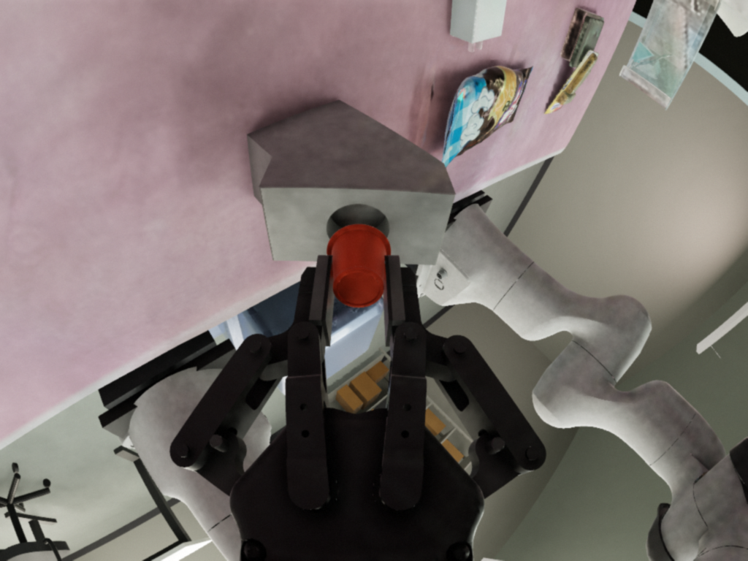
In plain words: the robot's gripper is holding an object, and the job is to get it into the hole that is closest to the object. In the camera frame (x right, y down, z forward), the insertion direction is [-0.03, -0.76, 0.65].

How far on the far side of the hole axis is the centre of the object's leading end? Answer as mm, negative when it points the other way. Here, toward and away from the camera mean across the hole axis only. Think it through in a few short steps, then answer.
Leading end at [358, 251], hole at [357, 229]
Gap along the axis ≈ 15.9 mm
Pushed straight in, it lands at [359, 230]
Its miss has a component of 0.4 px away from the camera
Scale that way ≈ 1.46 px/mm
Offset = 0.4 / 1.46 = 0.3 mm
Answer: 0.3
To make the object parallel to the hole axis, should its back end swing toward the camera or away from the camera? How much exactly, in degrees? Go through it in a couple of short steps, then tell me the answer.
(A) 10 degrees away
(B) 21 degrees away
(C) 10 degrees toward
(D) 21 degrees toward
If it were straight, the object would be seen about 44° from end-on
It's seen about 34° from end-on
Its back end leans 44 - 34 = 10° toward the camera, so its leading end points away from the camera
Answer: A
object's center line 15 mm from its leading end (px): [358, 269]
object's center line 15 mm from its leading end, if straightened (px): [358, 274]
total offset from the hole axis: 0.6 mm
